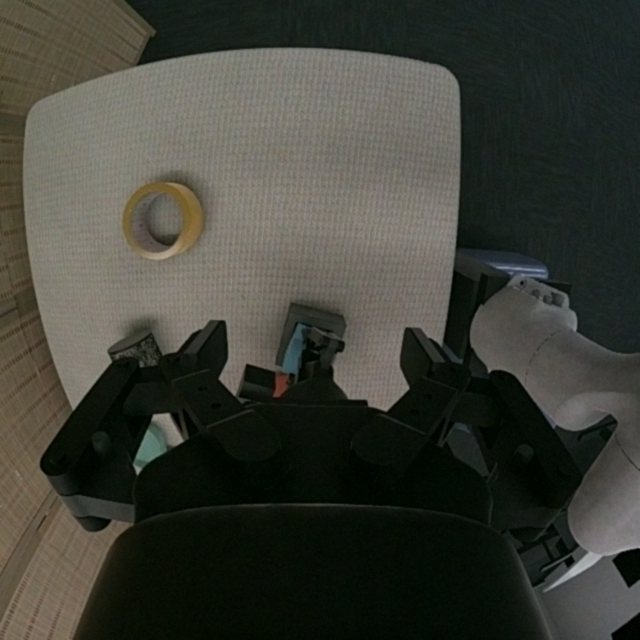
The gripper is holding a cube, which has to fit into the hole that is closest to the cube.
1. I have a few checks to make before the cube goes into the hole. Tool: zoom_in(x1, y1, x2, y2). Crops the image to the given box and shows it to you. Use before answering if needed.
zoom_in(260, 280, 360, 380)
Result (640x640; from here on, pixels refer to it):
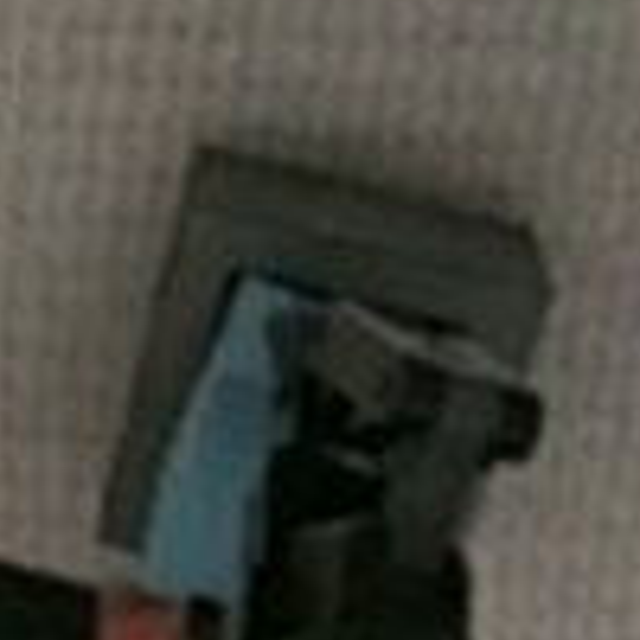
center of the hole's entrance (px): (317, 407)
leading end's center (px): (311, 416)
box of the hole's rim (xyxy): [167, 266, 472, 538]
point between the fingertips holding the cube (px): (271, 448)
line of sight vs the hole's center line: 26°
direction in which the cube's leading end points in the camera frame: [0.03, -0.35, 0.94]
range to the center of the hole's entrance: 43.9 cm
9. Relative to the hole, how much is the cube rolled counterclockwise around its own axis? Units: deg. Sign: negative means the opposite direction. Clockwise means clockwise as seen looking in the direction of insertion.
-6
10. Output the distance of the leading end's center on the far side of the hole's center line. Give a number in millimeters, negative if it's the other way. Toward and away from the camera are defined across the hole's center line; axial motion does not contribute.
-0.2
